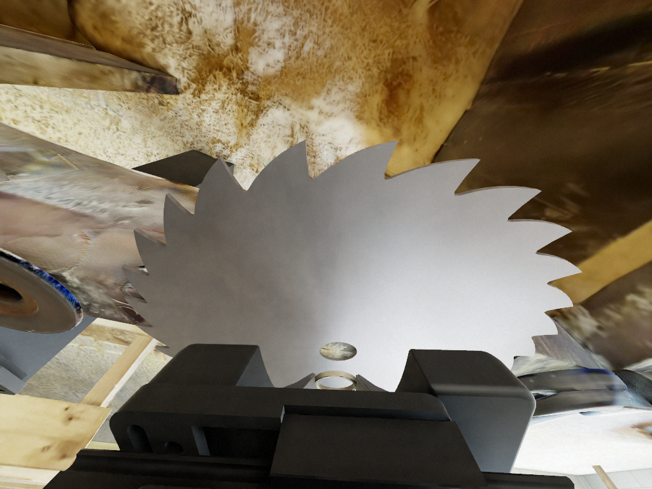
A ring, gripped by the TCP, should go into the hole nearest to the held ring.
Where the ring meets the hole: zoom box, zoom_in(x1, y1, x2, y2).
zoom_in(290, 320, 390, 420)
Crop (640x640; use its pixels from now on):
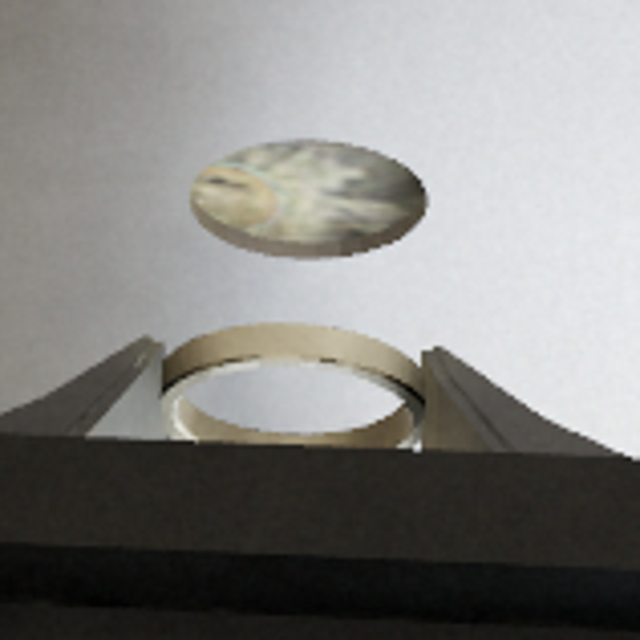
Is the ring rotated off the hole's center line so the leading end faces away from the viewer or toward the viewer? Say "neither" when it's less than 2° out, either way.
neither
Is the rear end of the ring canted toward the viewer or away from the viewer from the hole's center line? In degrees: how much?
1.1° toward
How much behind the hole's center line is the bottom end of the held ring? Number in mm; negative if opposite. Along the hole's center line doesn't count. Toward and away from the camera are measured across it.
-4
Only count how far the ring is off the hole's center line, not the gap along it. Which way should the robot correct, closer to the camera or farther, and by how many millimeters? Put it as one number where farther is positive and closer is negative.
+4 mm
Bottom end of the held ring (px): [292, 385]
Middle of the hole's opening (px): [308, 203]
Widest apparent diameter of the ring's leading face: 272 px
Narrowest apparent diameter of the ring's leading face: 118 px
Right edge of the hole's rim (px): [429, 203]
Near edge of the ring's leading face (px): [290, 321]
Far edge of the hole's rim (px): [308, 260]
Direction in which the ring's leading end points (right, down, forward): [0.04, -0.56, 0.83]
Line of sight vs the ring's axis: 69.1°
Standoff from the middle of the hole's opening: 21 mm
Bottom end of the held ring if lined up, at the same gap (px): [312, 399]
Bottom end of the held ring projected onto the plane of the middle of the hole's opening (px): [289, 188]
